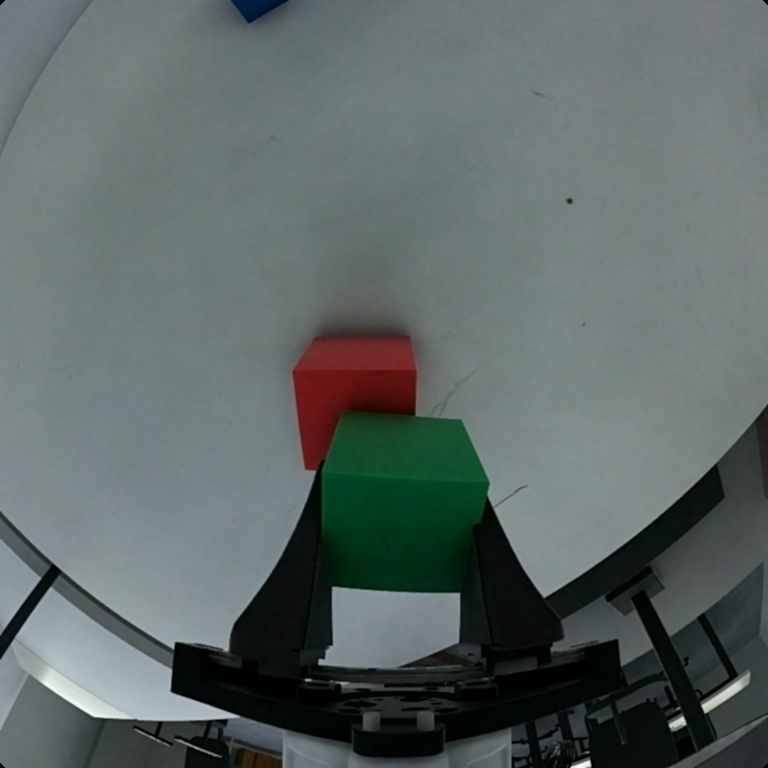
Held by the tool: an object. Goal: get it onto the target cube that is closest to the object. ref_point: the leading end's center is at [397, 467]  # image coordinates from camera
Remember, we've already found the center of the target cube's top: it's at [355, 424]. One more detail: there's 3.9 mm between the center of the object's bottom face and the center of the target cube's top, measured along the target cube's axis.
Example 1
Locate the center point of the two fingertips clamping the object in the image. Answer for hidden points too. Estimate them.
[397, 477]
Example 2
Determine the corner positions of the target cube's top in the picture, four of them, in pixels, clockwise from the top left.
[291, 370], [417, 369], [414, 472], [304, 471]
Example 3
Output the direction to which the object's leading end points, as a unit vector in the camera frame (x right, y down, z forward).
[0.02, -0.29, 0.96]
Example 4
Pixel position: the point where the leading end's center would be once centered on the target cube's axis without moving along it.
[355, 429]
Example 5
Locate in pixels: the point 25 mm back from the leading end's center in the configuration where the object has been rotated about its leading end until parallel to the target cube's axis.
[398, 504]
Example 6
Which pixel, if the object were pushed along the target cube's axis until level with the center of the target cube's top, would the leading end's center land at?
[397, 461]
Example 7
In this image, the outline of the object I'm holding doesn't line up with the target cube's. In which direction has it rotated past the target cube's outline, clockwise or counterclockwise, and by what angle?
Clockwise, 5°.
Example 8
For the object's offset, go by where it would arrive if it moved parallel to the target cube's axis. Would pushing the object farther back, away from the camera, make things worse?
Yes
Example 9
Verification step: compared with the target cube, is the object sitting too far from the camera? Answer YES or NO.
YES
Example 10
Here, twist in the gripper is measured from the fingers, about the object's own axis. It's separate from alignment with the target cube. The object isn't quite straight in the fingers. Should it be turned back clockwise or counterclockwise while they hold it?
It should be turned back counterclockwise, 5 degrees.
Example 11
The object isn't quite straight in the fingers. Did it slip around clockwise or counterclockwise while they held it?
It slipped around clockwise, 5 degrees.
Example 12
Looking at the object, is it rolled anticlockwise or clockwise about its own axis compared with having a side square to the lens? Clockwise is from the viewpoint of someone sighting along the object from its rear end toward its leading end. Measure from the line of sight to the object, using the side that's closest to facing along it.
Clockwise
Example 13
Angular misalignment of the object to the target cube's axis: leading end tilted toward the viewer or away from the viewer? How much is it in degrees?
6 degrees away
